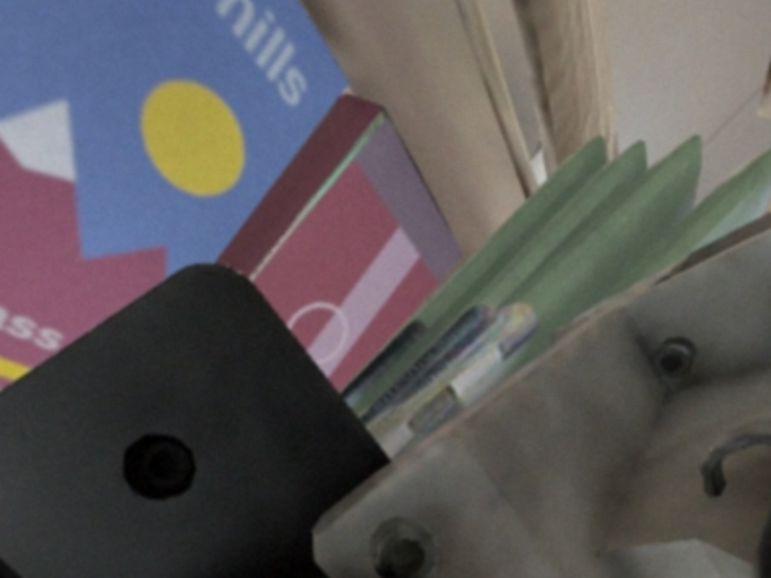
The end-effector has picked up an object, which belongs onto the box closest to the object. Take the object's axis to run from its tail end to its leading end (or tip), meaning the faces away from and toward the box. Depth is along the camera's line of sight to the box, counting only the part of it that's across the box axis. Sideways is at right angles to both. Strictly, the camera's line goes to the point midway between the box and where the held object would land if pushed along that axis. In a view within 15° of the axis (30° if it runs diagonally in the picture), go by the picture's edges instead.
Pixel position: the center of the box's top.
[315, 330]
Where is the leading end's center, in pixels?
[428, 398]
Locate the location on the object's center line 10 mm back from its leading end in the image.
[443, 412]
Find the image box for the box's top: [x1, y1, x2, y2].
[124, 104, 467, 474]
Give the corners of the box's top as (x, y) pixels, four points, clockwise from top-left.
[384, 104], [467, 253], [270, 474], [124, 426]
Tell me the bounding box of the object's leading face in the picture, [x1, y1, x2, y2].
[189, 134, 587, 558]
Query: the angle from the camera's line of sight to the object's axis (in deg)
58.8°
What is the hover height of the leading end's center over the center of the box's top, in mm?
81.0 mm
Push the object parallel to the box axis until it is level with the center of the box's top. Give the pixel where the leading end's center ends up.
[340, 312]
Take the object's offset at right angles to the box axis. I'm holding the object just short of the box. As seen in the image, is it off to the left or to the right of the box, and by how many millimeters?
To the right, 16.2 mm
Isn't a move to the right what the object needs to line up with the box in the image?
No
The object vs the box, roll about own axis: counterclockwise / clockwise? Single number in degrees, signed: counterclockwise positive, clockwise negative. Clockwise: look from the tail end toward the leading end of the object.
-5.8
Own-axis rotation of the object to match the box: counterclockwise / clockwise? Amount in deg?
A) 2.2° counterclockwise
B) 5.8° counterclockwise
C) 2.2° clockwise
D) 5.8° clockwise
B
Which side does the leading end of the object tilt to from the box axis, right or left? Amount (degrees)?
Left, 1.1°
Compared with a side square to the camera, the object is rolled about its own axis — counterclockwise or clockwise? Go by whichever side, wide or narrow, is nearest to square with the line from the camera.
Clockwise
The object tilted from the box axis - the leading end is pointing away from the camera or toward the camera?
Toward
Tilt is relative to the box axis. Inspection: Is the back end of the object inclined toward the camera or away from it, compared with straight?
The back end is inclined 4.4° away from the camera.
